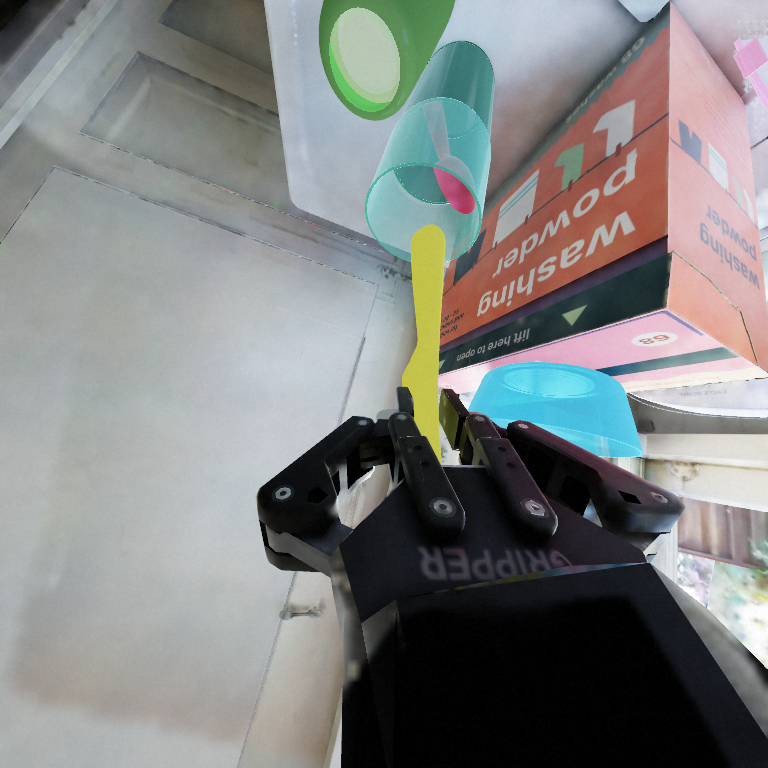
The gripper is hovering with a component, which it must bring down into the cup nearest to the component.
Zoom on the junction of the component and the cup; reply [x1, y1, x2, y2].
[330, 100, 550, 320]
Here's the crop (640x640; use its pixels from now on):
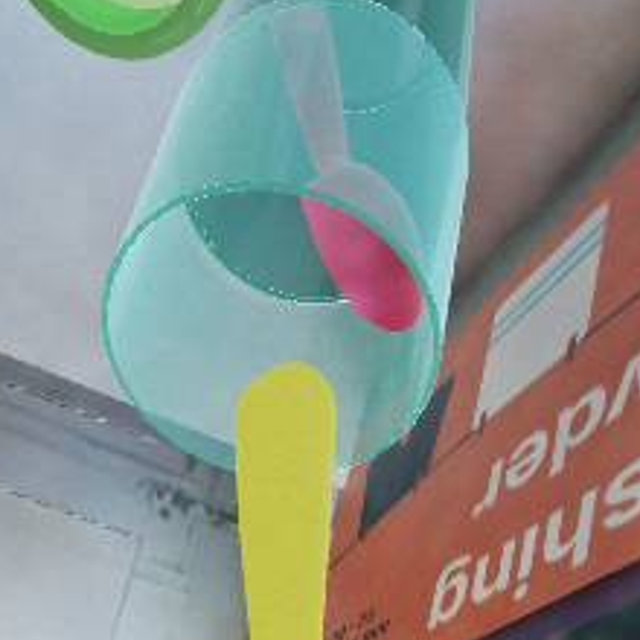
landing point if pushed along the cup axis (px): (293, 357)
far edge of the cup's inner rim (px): (238, 468)
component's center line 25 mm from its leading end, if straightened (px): (271, 445)
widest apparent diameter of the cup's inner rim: 330 px
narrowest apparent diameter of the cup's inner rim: 280 px
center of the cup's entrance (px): (264, 358)
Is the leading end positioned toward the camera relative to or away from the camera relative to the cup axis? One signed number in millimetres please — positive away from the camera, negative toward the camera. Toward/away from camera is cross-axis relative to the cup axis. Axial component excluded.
-2.6
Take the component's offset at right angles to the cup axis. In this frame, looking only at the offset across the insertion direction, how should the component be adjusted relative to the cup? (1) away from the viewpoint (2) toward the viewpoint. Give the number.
1
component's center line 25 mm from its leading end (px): (289, 452)
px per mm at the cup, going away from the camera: 3.2
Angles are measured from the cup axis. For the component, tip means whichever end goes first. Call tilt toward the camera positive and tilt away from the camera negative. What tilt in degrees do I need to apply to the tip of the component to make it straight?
-3.3°
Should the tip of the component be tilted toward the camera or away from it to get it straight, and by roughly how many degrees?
Away from the camera, 3.3°
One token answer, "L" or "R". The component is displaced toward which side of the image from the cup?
R
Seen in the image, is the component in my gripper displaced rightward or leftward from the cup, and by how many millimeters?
Rightward, 7.2 mm
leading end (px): (292, 363)
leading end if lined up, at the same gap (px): (262, 364)
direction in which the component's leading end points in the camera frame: [0.05, -0.98, 0.17]
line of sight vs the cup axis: 44.7 degrees
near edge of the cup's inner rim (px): (303, 193)
